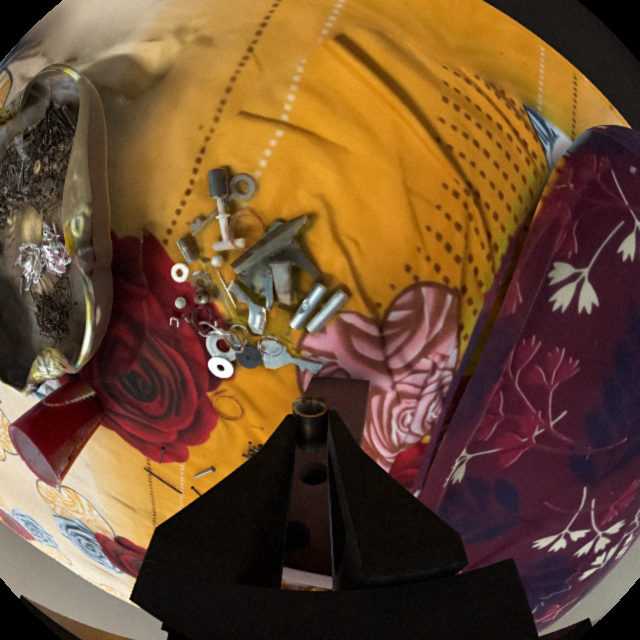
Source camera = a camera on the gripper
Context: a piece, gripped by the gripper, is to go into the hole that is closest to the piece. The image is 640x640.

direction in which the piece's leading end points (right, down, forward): [0.00, 0.93, 0.37]
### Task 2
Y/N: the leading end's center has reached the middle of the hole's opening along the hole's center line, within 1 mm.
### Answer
no
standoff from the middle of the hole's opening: 29 mm
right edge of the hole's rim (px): [329, 471]
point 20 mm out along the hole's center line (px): [312, 446]
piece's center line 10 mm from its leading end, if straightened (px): [310, 423]
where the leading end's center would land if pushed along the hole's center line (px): [314, 480]
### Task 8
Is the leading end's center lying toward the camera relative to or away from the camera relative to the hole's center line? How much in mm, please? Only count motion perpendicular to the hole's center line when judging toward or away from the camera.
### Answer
toward, 5 mm
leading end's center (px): [311, 440]
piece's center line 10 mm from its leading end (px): [311, 423]
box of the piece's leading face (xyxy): [294, 428, 328, 452]
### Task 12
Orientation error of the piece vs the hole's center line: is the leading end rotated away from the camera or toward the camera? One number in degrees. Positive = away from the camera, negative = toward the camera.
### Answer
2
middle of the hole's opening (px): [313, 472]
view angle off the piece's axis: 44°
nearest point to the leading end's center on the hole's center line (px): [311, 432]
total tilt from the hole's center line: 2°
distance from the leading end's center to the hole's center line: 5 mm
